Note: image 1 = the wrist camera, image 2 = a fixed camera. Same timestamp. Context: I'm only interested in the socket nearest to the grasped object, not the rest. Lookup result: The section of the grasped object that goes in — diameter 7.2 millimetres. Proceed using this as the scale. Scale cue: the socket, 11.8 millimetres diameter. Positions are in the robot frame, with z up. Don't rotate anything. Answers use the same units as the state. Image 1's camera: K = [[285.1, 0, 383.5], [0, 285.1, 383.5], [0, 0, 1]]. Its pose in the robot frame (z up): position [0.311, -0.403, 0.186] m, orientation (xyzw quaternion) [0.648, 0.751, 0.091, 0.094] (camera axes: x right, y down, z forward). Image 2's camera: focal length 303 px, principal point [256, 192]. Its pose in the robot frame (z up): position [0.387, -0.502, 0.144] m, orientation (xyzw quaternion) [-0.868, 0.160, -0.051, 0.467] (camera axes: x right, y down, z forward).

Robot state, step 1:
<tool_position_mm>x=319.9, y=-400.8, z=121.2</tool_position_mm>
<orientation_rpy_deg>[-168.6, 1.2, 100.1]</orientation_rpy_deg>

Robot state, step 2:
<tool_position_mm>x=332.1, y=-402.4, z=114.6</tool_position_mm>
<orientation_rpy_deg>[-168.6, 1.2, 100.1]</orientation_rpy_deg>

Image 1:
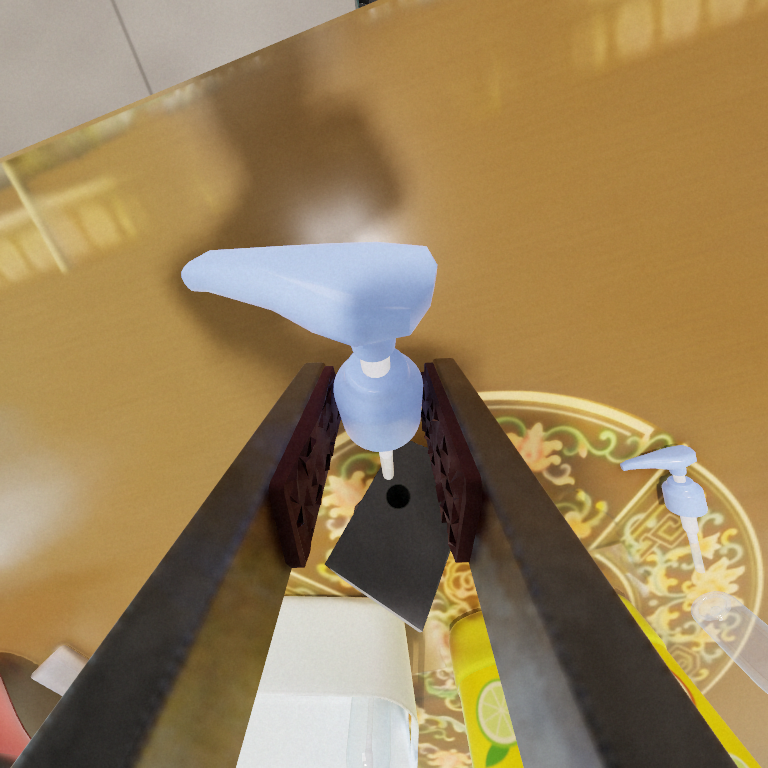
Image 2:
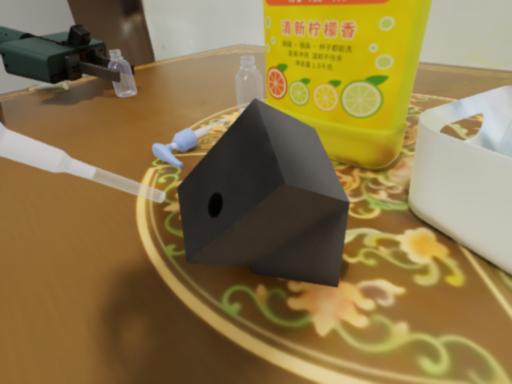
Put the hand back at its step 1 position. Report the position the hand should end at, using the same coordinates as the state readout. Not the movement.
x=319.9, y=-400.8, z=121.2
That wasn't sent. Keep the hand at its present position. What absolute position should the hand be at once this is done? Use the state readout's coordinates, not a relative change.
x=332.1, y=-402.4, z=114.6
